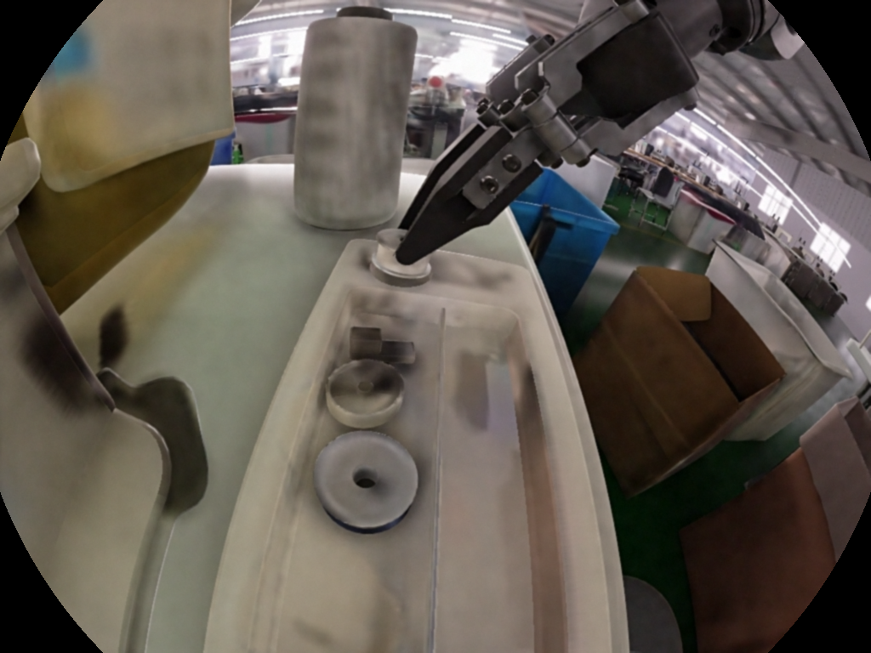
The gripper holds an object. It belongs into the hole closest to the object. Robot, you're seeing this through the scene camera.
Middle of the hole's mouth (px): [401, 268]
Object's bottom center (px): [401, 263]
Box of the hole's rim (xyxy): [369, 252, 432, 287]
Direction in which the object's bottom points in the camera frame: [-0.27, 0.78, 0.57]
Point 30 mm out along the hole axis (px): [410, 204]
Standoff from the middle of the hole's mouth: 3.6 mm
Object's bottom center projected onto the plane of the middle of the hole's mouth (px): [400, 270]
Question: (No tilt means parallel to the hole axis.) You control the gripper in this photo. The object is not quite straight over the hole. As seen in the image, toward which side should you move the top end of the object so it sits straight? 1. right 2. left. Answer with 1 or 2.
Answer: 2
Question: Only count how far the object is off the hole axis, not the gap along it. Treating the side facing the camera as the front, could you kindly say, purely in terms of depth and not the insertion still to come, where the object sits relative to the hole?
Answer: In front of it
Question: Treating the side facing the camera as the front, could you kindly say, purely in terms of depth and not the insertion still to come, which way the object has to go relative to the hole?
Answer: Toward the back
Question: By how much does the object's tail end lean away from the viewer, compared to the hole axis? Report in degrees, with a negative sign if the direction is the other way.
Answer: 6
